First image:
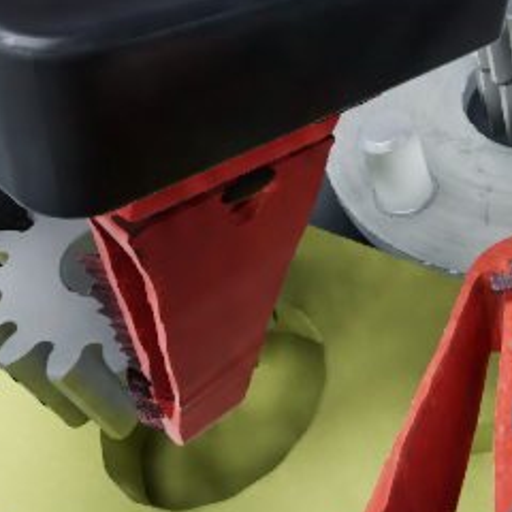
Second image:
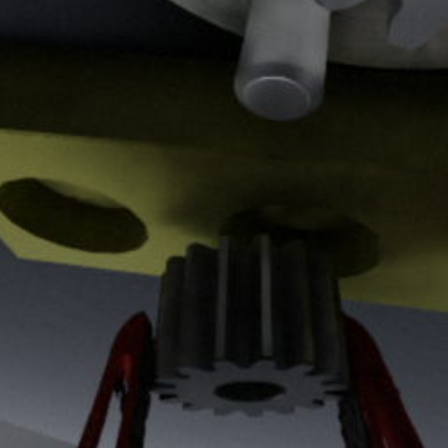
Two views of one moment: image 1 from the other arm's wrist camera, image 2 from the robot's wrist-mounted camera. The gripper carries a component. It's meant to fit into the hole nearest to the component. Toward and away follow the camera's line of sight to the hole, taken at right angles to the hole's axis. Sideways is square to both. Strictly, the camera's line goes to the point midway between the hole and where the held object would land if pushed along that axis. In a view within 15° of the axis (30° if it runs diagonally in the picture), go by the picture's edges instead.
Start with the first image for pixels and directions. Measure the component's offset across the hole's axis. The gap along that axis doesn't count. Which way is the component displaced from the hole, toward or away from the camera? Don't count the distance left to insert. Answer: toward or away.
away

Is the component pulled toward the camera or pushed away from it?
pushed

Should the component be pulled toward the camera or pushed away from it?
pulled

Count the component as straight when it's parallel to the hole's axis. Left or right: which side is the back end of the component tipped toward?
Right

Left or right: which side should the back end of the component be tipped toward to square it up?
Left

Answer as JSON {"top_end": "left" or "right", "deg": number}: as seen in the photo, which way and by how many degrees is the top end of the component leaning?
{"top_end": "right", "deg": 5}

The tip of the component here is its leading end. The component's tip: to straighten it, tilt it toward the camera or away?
Toward, by 8°.

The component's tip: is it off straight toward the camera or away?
Away, by 8°.

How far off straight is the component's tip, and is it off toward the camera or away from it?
8°, away from the camera
